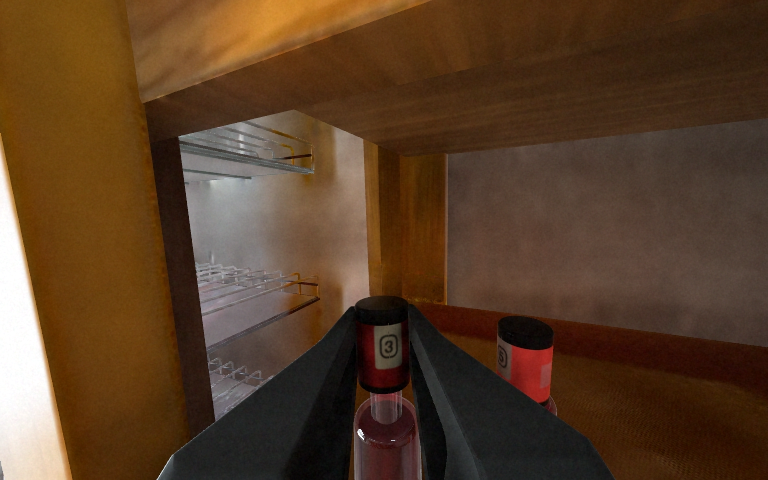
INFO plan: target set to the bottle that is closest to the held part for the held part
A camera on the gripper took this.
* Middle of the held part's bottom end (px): (384, 377)
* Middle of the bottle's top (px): (385, 386)
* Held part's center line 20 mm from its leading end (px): (382, 330)
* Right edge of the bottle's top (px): (401, 385)
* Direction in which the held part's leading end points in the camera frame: [0.03, 1.00, 0.07]
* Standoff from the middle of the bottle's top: 3.9 mm
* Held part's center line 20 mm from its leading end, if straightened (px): (383, 331)
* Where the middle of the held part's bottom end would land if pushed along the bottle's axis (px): (384, 386)

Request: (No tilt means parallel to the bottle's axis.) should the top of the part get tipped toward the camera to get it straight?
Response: yes

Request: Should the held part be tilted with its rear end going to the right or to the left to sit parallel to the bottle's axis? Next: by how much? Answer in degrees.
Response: 0 degrees

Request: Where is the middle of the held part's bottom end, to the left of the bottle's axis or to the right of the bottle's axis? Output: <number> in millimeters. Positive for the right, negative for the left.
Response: -0.6
